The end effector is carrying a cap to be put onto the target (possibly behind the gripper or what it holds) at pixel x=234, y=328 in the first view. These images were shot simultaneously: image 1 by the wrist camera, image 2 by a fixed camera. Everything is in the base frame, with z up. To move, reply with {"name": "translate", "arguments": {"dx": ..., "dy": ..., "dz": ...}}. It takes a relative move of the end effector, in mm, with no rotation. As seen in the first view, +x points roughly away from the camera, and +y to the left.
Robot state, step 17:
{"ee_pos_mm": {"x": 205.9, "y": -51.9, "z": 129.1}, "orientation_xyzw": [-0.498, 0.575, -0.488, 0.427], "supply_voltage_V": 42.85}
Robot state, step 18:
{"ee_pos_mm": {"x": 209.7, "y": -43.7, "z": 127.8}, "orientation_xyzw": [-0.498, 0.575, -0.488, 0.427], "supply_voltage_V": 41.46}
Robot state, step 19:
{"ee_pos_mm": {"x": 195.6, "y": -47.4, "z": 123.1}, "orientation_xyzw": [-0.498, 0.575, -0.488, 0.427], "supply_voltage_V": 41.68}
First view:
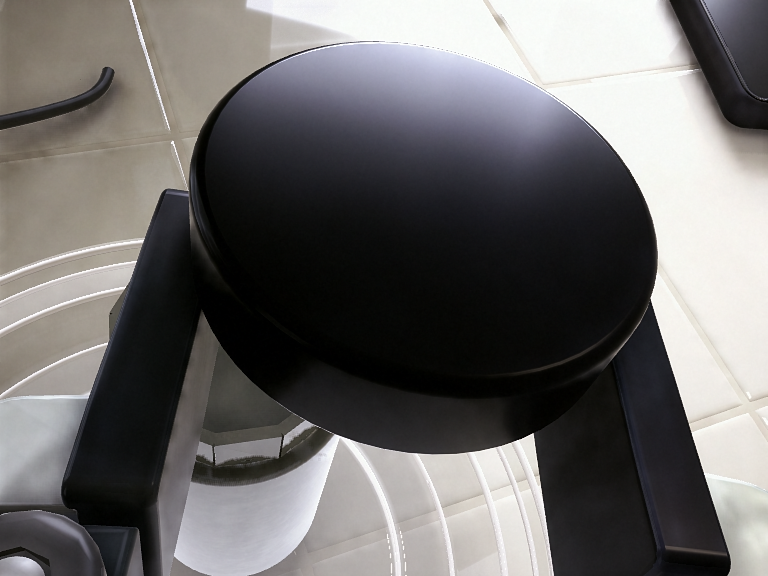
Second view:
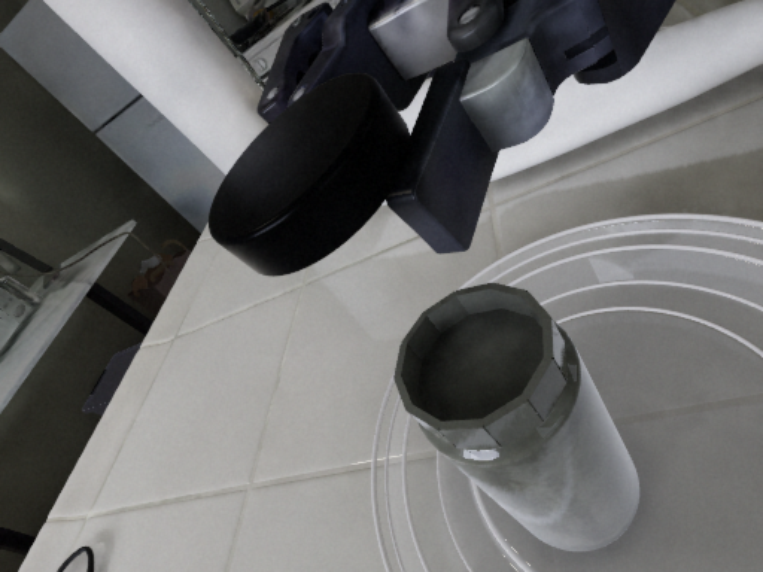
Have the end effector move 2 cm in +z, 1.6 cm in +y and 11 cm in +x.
{"name": "translate", "arguments": {"dx": 110.0, "dy": 16.0, "dz": 20.0}}

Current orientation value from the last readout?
[-0.498, 0.575, -0.488, 0.427]

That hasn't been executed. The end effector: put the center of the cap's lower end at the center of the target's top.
{"name": "translate", "arguments": {"dx": 14.8, "dy": 18.6, "dz": -42.3}}
